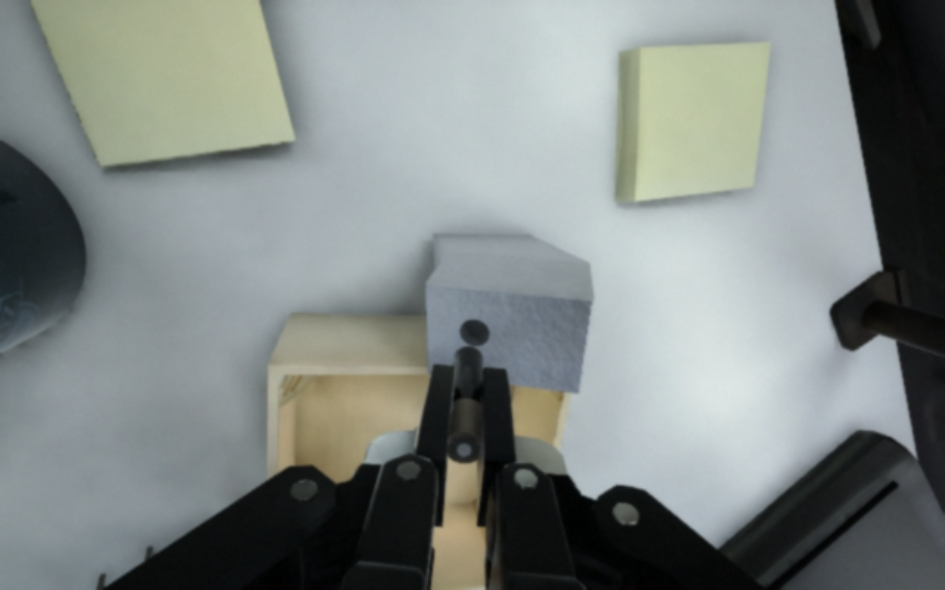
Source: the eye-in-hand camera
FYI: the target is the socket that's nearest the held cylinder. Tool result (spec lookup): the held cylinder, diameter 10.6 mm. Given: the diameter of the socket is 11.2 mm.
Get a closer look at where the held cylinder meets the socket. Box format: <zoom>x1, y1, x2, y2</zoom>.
<zoom>410, 270, 570, 430</zoom>
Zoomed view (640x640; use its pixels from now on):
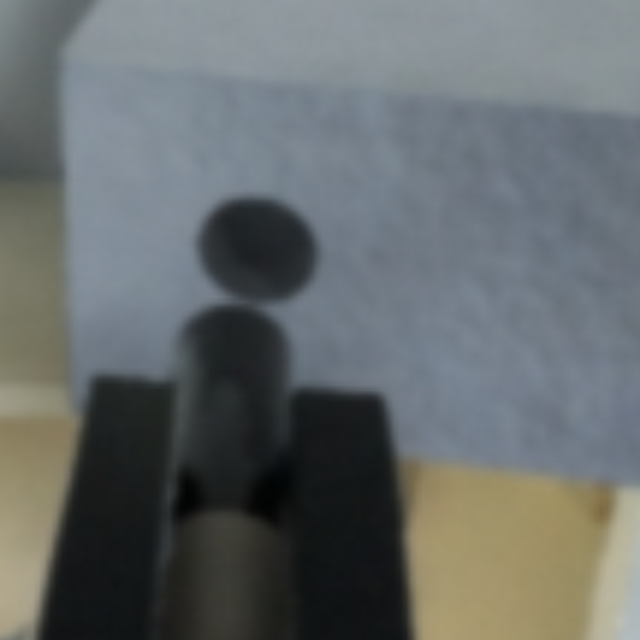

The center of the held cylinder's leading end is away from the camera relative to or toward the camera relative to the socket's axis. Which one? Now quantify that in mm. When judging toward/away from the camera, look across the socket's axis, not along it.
3.0 mm away

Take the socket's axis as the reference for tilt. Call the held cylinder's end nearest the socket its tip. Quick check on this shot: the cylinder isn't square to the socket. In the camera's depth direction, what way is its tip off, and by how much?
Away from the camera, 5°

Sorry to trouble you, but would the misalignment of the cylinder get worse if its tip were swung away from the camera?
Yes

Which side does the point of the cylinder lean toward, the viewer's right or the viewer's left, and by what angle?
The viewer's left, 9°

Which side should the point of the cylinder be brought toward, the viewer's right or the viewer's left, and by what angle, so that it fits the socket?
The viewer's right, 9°
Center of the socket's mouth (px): (257,251)
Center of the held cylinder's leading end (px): (232,355)
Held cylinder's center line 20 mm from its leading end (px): (225,492)
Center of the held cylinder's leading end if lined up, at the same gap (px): (229,323)
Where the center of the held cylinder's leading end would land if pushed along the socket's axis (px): (259,281)
